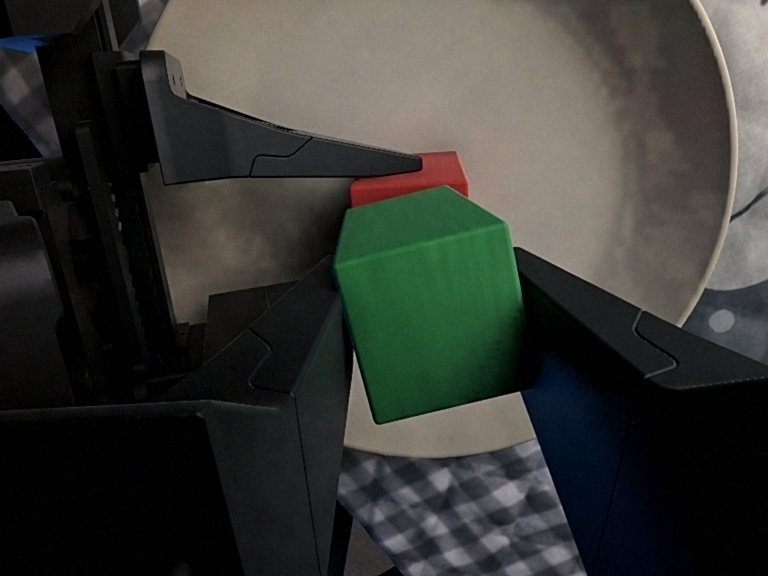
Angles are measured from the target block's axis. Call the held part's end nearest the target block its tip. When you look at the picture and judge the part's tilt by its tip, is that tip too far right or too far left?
The tip is too far left.
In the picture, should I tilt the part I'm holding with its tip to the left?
No
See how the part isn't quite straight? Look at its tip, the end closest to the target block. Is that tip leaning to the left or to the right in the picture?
Left
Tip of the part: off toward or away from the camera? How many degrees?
Away, 7°
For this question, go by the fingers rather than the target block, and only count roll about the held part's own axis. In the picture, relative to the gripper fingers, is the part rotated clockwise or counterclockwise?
It's rotated counterclockwise.
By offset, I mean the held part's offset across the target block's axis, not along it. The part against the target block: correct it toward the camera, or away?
toward the camera
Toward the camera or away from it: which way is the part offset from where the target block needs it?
Away
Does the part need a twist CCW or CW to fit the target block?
It needs a 10° twist CW.
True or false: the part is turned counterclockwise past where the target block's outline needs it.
True
